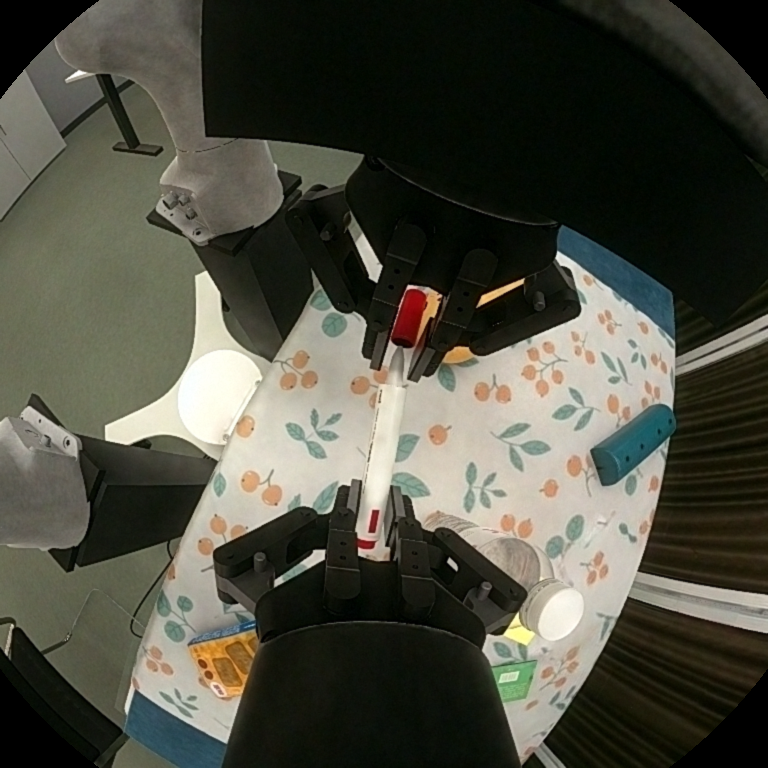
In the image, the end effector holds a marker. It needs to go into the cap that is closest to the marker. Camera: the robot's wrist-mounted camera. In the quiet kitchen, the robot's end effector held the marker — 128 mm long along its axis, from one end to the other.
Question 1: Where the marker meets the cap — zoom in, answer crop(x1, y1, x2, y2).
crop(360, 310, 460, 410)
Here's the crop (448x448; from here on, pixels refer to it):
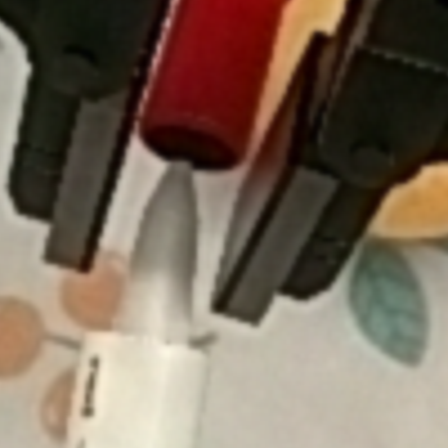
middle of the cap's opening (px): (190, 149)
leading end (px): (180, 162)
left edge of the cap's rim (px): (142, 135)
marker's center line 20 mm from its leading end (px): (156, 302)
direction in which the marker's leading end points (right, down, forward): [0.17, -0.98, 0.11]
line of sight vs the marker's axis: 77°
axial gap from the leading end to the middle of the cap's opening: 2.5 mm
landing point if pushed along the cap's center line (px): (185, 146)
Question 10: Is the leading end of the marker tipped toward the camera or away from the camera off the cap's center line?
toward
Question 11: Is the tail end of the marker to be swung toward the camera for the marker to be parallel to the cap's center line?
yes
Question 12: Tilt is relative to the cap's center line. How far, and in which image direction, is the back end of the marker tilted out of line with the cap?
6° to the right
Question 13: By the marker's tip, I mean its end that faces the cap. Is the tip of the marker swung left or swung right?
It's swung left.
